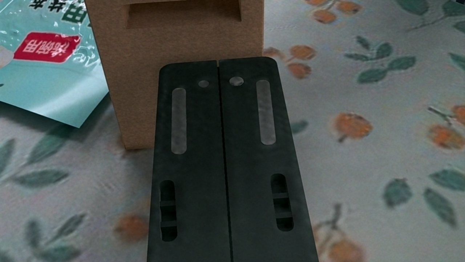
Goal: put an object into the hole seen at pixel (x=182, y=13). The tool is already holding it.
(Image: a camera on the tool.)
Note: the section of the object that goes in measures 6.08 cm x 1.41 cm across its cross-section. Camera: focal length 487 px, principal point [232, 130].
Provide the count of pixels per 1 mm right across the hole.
1.9

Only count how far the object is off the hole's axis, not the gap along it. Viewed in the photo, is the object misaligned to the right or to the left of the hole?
Right

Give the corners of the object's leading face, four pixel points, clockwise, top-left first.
[164, 63], [269, 55], [269, 76], [168, 83]

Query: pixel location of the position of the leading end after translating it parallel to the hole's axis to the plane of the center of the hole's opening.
[216, 51]

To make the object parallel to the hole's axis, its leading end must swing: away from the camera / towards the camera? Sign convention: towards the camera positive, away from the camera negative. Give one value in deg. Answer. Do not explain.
0

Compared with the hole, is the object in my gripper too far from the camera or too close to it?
It's too far from the camera.

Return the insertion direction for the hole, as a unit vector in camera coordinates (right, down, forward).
[-0.07, -0.71, 0.71]

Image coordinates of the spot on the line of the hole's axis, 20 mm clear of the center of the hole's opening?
[182, 35]

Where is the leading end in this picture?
[218, 70]

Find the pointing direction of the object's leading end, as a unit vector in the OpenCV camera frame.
[-0.07, -0.71, 0.70]

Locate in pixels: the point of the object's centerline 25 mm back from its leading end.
[220, 101]
